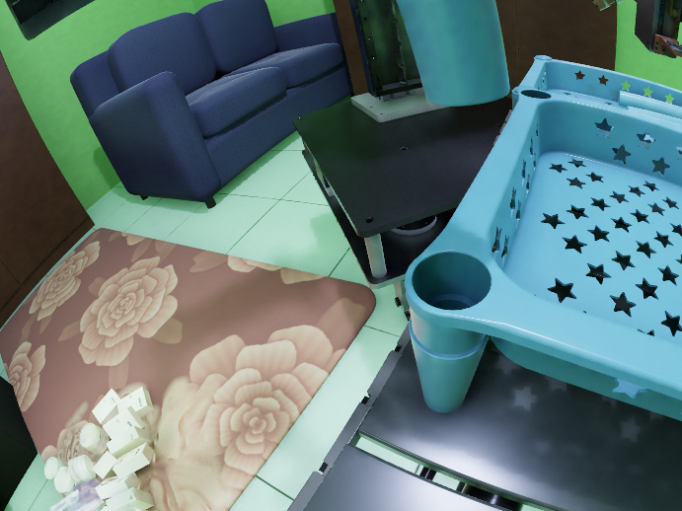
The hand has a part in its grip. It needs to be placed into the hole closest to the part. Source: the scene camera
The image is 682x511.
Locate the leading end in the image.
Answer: (468, 96)
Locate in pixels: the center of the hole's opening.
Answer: (451, 277)
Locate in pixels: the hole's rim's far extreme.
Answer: (453, 250)
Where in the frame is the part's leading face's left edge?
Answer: (427, 102)
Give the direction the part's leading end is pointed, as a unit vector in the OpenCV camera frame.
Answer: [0.31, 0.69, 0.65]
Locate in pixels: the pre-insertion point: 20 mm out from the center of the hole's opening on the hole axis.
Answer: (452, 209)
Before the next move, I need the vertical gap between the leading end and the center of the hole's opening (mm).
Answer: 39.1 mm
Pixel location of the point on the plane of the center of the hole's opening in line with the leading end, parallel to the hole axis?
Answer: (469, 240)
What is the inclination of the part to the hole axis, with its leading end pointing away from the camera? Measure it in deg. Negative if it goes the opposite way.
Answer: -1
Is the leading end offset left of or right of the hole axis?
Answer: right
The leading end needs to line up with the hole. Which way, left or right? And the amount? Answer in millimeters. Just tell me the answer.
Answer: left, 4.1 mm
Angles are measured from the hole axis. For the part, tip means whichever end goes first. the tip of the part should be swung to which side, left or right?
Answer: left
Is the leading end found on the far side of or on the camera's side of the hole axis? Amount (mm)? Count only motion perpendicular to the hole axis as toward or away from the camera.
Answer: far side, 14.0 mm
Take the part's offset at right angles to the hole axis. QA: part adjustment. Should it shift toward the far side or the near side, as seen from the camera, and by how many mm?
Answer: Near side, 14.0 mm
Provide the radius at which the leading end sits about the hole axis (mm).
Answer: 14.6 mm
